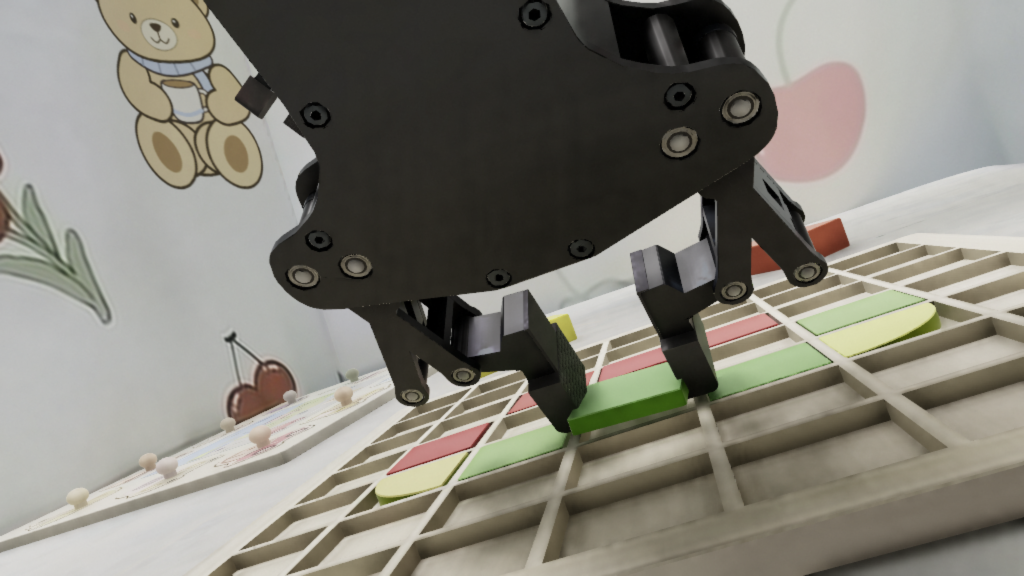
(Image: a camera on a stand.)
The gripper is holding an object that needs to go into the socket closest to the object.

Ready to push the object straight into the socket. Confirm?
Not yet. Tilt the object's top 3 degrees to the far side, pivoting on its leading end. Twist it 7 degrees counterclockwise, as seen from its top. Move the object 3.1 mm to the far side. Then push it straight in.
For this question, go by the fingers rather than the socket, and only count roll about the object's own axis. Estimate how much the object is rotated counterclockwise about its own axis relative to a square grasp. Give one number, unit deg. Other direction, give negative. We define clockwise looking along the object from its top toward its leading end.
0
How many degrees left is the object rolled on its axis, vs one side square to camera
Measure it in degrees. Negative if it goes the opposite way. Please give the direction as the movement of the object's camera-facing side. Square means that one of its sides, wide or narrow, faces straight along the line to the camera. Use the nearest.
12
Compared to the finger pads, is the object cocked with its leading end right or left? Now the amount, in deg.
0 degrees
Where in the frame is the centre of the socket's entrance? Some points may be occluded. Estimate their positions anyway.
(636, 410)
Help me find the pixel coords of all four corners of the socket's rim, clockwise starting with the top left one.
(587, 413), (689, 380), (696, 406), (577, 443)
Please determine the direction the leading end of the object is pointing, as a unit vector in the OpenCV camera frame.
[0.35, 0.93, 0.07]
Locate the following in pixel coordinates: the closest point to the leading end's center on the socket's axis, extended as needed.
(632, 399)
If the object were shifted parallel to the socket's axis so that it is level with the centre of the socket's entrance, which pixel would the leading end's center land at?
(638, 412)
